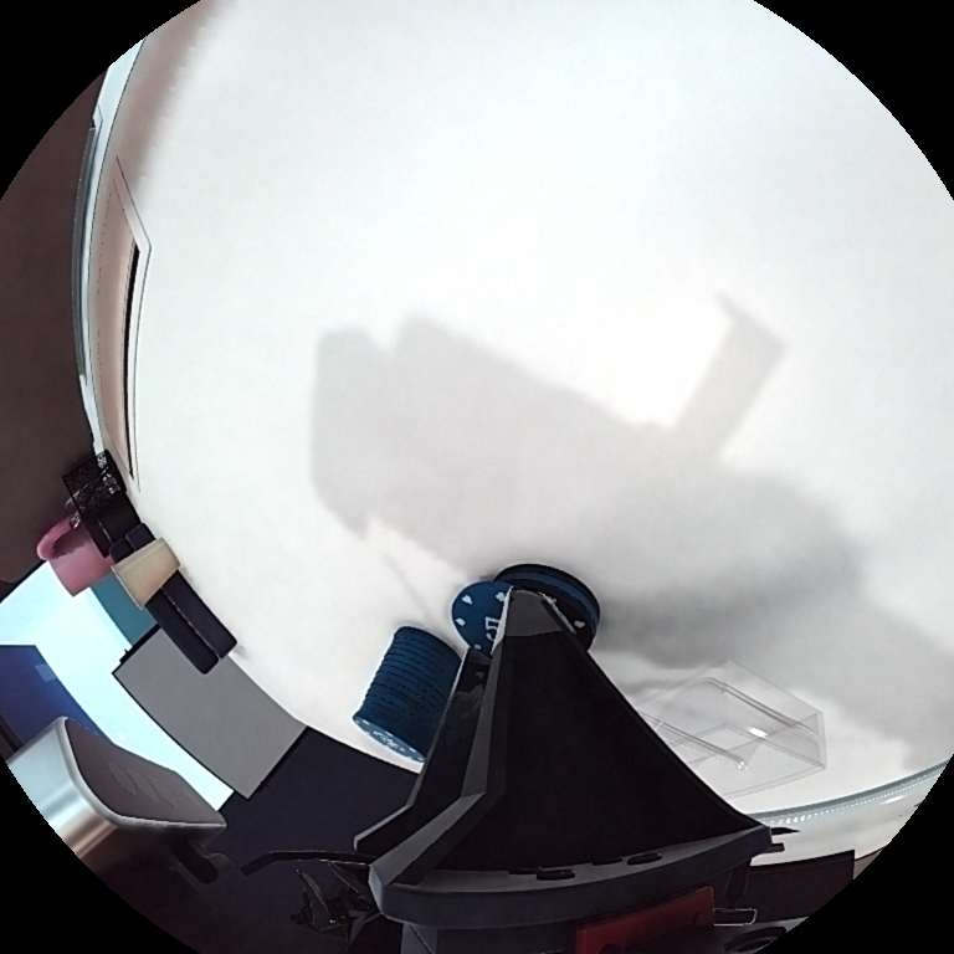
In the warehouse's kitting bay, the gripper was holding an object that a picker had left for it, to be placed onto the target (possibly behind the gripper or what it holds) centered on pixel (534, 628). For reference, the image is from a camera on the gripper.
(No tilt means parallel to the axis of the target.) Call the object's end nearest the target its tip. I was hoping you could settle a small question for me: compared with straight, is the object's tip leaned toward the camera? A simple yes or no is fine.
No

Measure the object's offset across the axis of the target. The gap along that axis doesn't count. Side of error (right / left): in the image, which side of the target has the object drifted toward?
Left
